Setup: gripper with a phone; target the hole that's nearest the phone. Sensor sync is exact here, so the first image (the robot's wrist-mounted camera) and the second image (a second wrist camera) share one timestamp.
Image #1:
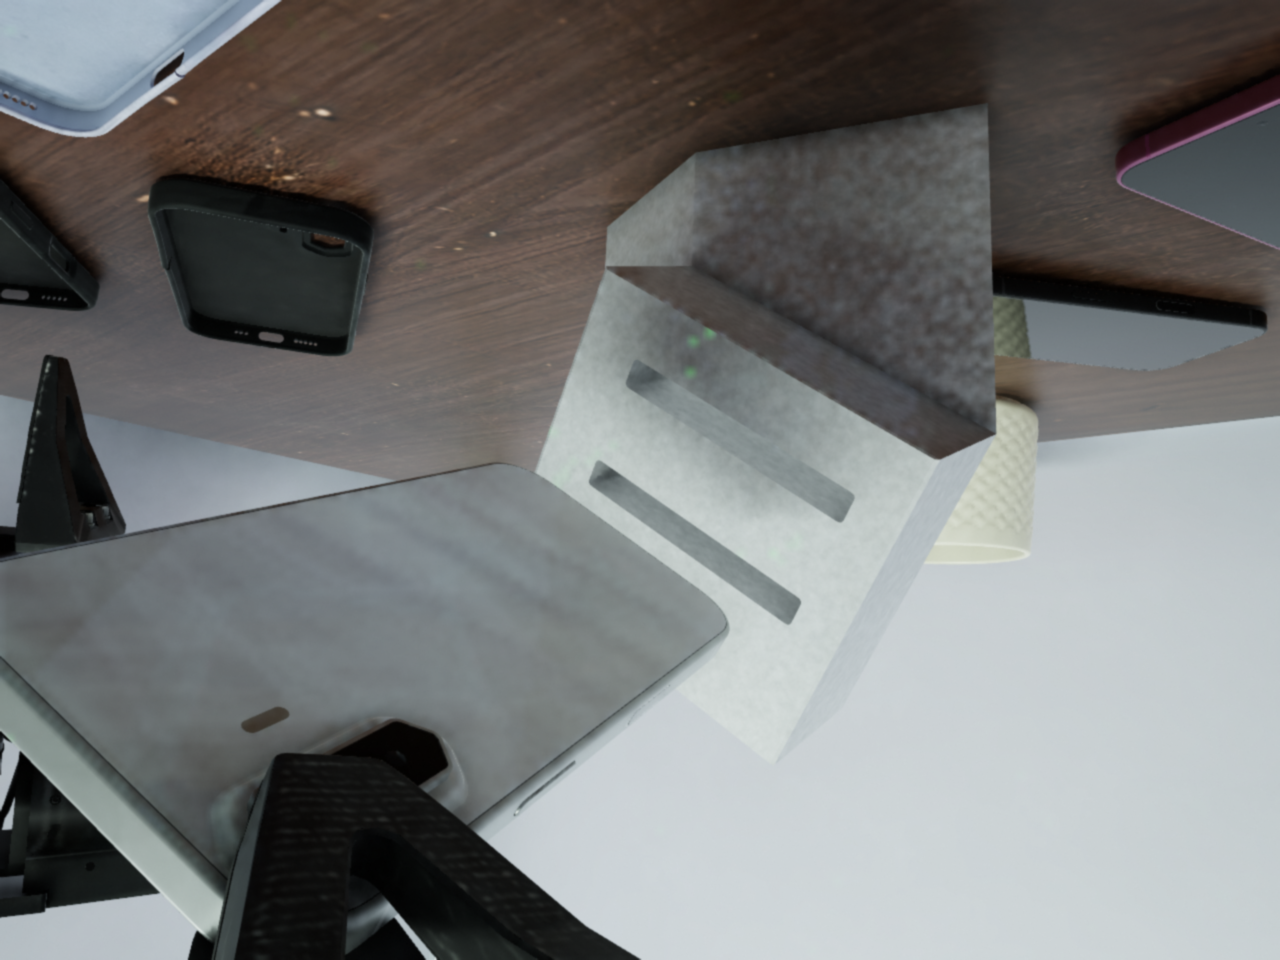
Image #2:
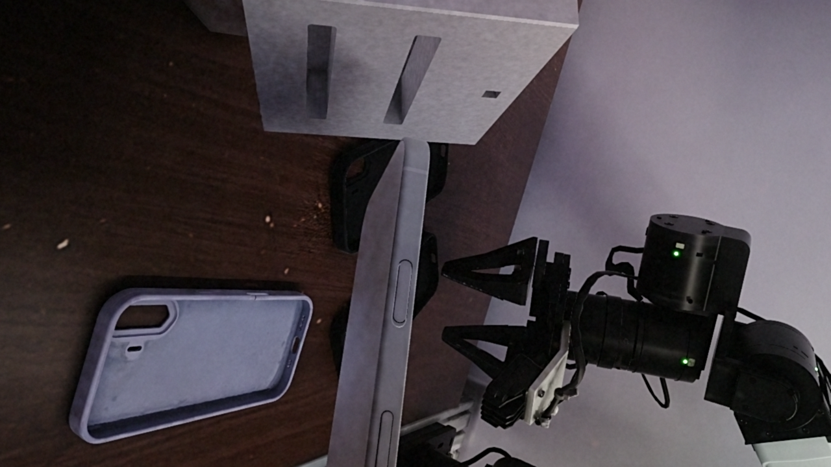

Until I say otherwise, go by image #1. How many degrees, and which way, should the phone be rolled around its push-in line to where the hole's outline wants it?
4° counterclockwise.
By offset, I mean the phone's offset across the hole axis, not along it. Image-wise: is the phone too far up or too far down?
Too far up
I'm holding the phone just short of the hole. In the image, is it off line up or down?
up
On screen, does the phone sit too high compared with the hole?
Yes
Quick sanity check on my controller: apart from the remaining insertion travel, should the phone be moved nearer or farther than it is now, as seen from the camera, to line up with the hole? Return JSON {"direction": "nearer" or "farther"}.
{"direction": "farther"}
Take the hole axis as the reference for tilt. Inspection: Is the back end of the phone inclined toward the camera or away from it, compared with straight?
The back end is inclined 12° toward the camera.
